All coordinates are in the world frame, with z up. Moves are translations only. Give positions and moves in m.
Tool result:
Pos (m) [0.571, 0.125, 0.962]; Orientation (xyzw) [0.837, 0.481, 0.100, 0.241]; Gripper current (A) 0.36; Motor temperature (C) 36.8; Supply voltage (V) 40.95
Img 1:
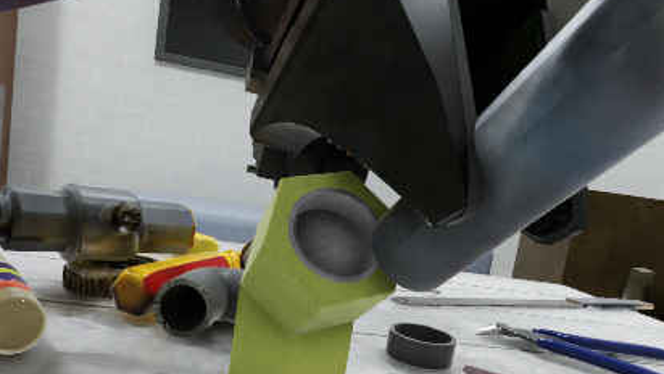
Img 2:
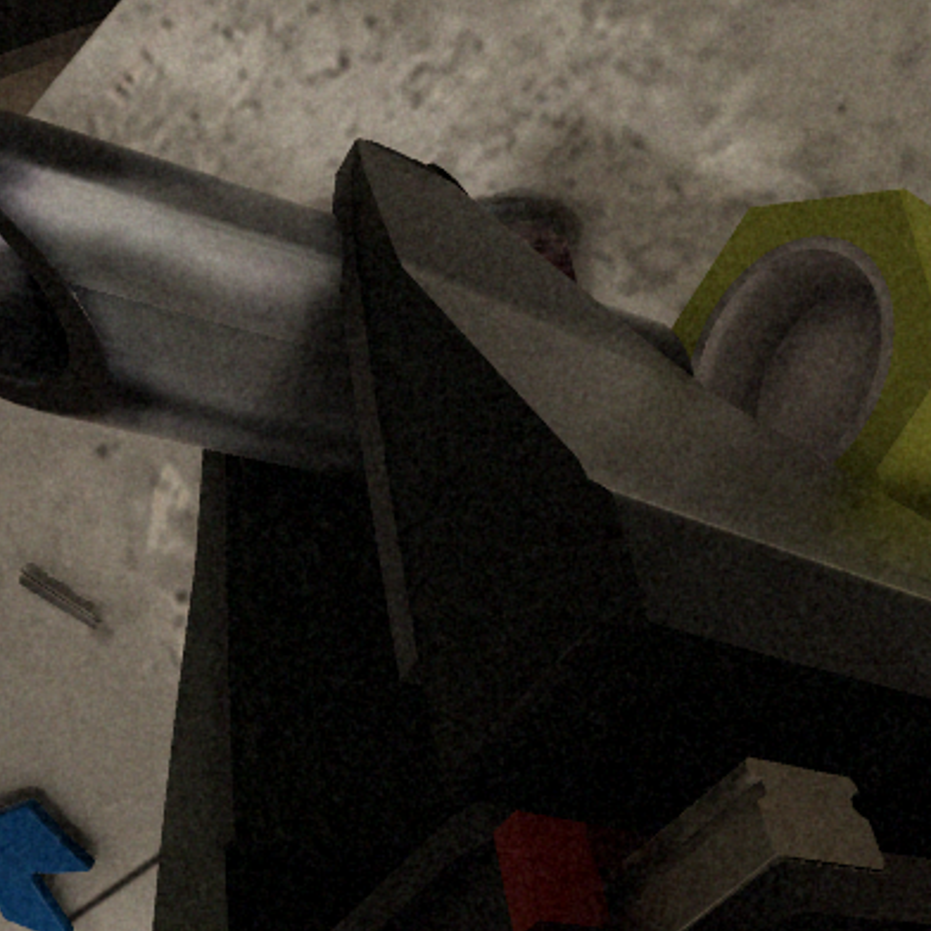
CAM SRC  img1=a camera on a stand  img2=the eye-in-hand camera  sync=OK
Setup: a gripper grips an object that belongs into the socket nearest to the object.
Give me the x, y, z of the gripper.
[0.571, 0.125, 0.962]
